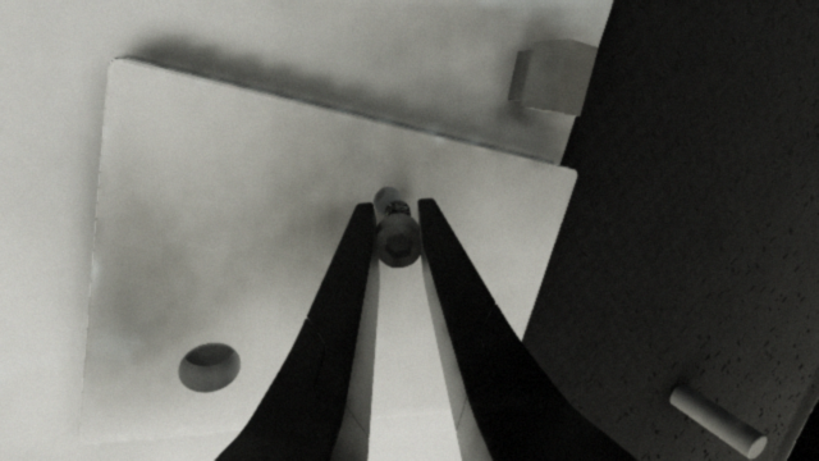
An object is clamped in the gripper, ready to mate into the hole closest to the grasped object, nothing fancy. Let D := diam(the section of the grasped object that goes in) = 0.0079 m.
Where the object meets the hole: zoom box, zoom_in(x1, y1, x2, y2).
zoom_in(370, 160, 500, 290)
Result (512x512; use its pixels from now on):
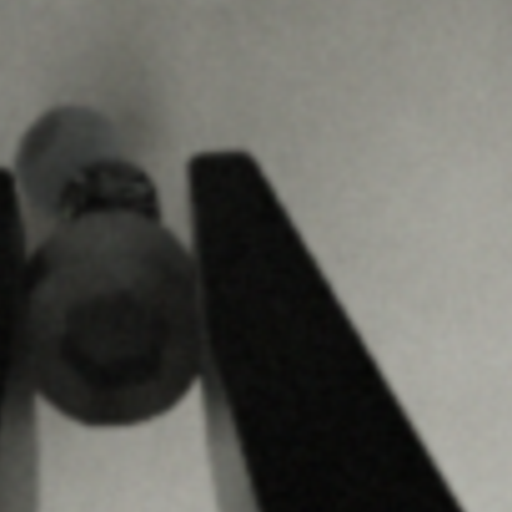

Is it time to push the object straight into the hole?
Not yet. Tilt the object's back end 22 deg right, pivoting on its leading end. Move the object 2 mm left and 3 mm up in the image. Then push it straight in.

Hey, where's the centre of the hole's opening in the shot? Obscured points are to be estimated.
(70, 161)

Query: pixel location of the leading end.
(109, 205)

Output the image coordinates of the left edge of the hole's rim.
(16, 168)

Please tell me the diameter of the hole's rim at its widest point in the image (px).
114

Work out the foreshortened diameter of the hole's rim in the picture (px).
101

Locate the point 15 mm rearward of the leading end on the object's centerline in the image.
(111, 270)

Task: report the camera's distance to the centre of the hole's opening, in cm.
13.9 cm

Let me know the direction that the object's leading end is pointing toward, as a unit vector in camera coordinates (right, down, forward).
[-0.03, -0.34, 0.94]

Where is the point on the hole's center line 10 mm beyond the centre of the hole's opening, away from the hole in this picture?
(119, 196)

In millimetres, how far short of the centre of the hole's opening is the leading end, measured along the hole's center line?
3 mm

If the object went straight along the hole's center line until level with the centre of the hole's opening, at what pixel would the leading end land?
(92, 193)
